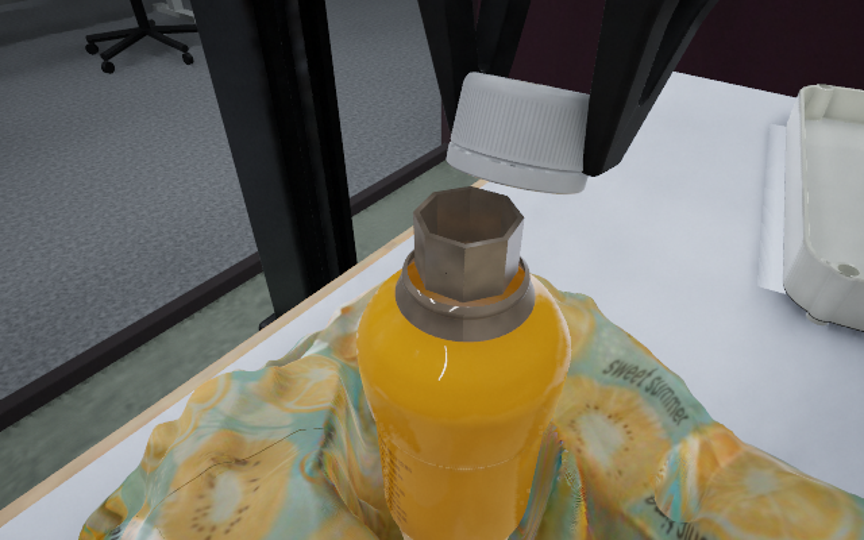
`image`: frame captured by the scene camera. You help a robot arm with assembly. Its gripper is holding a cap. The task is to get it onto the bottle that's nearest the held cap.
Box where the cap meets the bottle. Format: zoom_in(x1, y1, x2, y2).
zoom_in(410, 0, 760, 350)
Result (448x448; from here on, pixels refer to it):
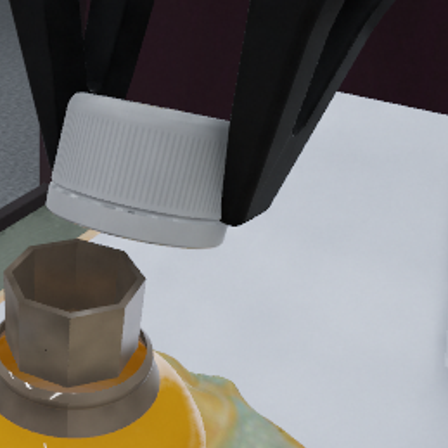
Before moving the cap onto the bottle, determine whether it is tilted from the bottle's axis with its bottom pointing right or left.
Left
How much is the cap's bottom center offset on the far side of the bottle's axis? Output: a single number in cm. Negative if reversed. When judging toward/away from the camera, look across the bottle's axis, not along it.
0.25
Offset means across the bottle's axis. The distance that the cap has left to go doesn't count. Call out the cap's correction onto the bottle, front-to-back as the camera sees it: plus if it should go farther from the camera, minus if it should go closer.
-2.5 mm
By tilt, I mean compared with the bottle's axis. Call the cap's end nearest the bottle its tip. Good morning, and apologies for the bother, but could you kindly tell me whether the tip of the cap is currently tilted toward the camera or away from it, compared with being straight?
Toward
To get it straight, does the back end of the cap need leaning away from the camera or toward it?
Toward the camera
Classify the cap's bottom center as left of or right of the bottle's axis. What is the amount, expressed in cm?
0.97 cm right
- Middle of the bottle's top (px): (74, 274)
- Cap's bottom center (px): (133, 223)
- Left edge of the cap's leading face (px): (45, 205)
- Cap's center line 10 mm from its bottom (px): (147, 165)
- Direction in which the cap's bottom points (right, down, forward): [-0.18, 0.91, 0.37]
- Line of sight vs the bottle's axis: 56°
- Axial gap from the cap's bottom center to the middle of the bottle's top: 0.98 cm
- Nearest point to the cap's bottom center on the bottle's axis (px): (76, 227)
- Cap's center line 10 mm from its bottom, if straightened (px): (138, 169)
